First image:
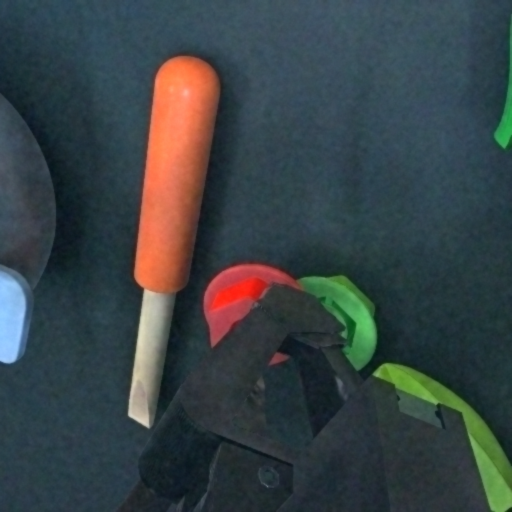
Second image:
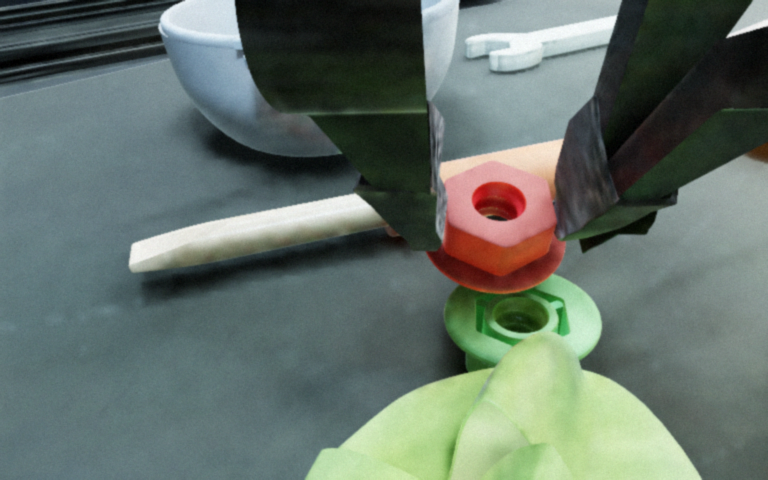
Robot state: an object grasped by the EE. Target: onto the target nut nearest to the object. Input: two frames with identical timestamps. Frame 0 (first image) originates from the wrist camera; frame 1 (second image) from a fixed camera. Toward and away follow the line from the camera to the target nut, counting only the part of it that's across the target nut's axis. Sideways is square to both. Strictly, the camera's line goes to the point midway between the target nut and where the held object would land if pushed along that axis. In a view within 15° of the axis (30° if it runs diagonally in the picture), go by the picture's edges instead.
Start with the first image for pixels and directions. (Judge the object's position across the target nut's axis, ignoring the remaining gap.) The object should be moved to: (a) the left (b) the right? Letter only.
b
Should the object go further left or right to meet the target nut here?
right
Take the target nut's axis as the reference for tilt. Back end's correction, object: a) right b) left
b
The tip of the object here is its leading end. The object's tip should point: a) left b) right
b
